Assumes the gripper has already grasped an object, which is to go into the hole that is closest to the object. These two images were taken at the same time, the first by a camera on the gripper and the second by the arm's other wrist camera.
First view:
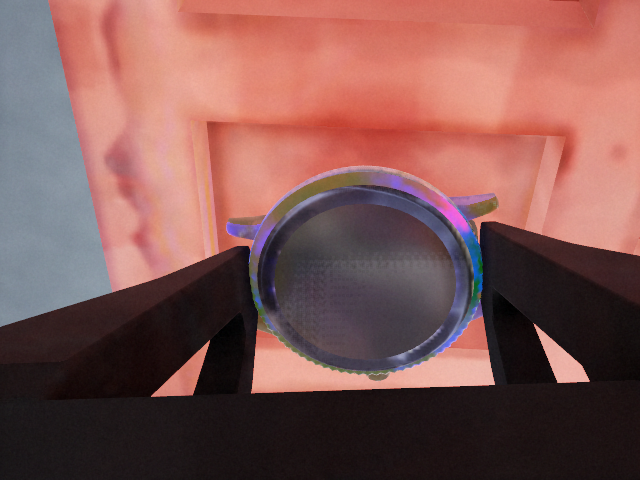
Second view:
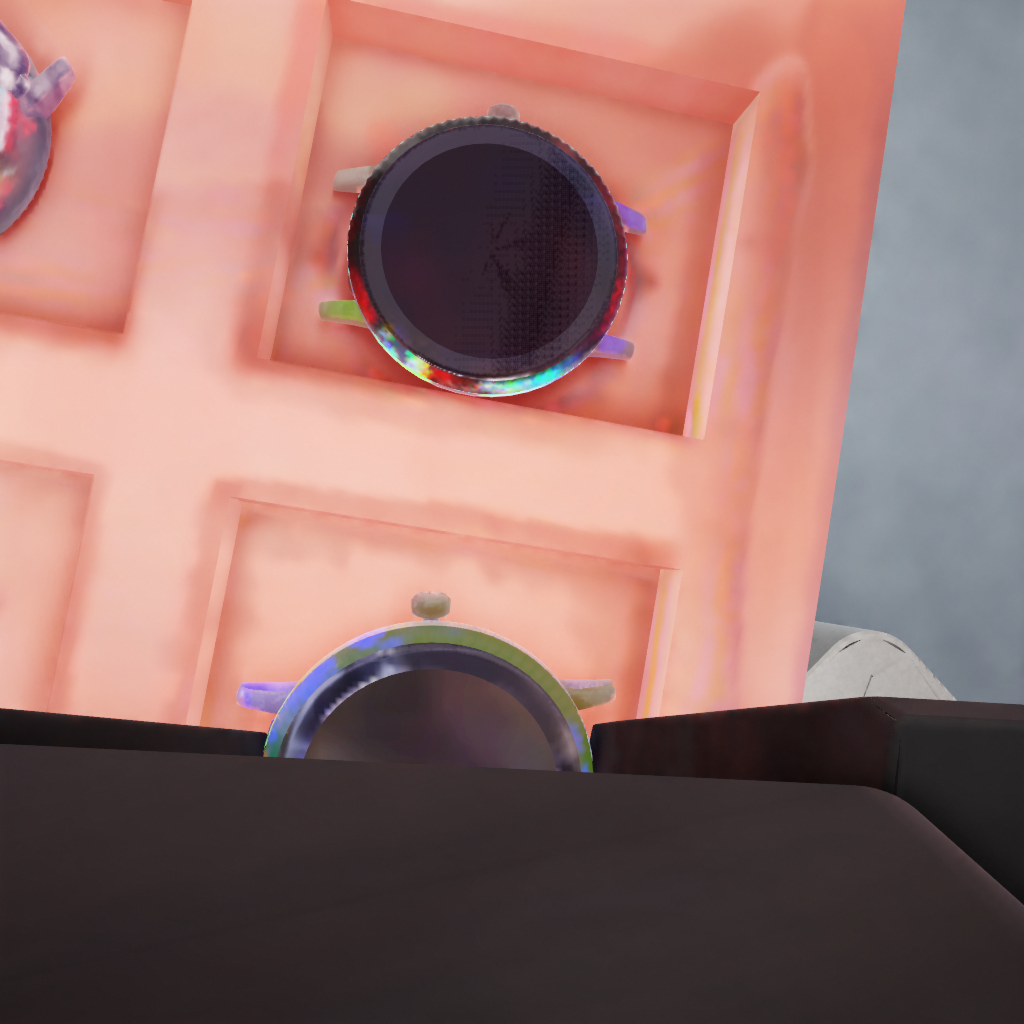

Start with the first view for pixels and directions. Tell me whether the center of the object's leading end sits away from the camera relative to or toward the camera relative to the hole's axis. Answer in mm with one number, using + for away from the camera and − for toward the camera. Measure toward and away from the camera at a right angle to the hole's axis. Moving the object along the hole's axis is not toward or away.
-3.5

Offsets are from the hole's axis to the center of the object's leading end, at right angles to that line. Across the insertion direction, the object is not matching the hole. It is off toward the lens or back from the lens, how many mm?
Toward the lens, 3.5 mm.

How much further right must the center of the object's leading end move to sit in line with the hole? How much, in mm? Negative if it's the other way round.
+0.2

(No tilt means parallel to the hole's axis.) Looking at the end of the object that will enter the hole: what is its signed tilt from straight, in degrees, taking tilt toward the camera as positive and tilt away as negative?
-11°

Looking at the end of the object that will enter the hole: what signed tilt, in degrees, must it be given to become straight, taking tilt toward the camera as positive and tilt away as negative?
11°
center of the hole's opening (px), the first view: [366, 247]
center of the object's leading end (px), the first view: [365, 256]
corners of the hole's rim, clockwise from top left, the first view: [186, 118], [567, 134], [512, 352], [213, 334]
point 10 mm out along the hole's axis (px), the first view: [365, 280]
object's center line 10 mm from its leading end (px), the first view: [364, 283]
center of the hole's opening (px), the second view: [429, 723]
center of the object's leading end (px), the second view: [428, 758]
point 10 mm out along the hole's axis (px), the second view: [432, 736]
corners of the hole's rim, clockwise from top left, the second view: [225, 492], [683, 568], [626, 947], [152, 891]
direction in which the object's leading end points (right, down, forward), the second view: [-0.10, -0.15, 0.98]
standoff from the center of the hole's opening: 6.9 mm
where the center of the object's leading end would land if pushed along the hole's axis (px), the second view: [426, 748]
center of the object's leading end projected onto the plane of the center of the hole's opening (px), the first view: [366, 234]

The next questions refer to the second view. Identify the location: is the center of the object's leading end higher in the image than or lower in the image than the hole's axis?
lower

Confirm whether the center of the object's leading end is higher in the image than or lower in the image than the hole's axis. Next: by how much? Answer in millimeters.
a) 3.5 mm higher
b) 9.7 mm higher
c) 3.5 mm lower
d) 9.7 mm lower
c
